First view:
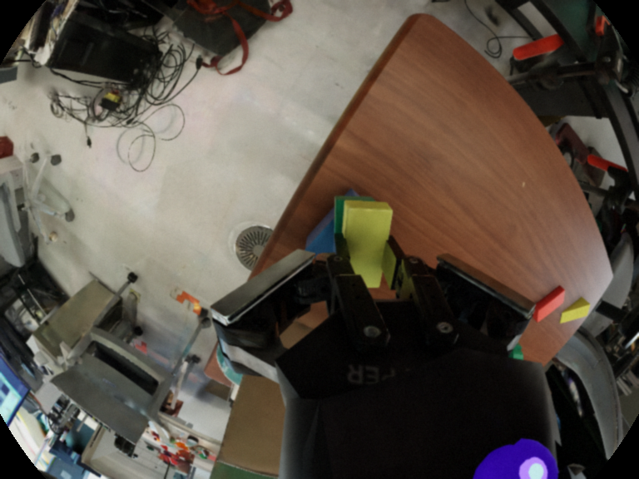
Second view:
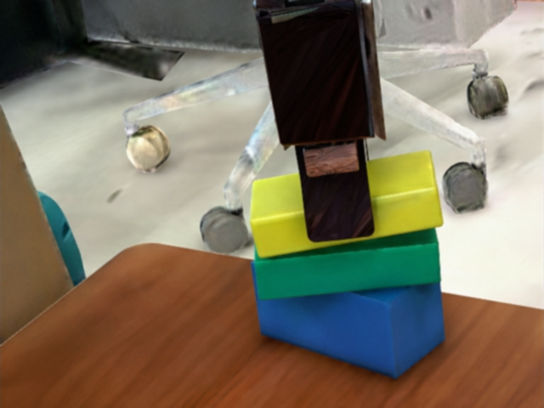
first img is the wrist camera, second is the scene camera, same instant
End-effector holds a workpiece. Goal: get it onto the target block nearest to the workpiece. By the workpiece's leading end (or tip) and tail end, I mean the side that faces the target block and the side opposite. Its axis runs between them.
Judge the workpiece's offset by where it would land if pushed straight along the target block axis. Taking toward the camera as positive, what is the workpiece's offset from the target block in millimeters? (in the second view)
4.6 mm

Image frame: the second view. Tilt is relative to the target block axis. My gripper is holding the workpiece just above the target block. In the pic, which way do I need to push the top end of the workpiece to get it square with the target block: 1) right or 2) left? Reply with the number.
1

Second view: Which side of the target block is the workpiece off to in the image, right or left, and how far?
Right, 2.2 mm

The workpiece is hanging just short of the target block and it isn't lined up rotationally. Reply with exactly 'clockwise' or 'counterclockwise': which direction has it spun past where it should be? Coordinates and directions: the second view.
clockwise

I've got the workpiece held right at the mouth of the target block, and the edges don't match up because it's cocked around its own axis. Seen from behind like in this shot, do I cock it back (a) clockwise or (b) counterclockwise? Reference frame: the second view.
b

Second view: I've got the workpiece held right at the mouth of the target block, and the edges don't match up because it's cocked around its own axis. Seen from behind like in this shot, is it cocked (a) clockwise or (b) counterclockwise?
a
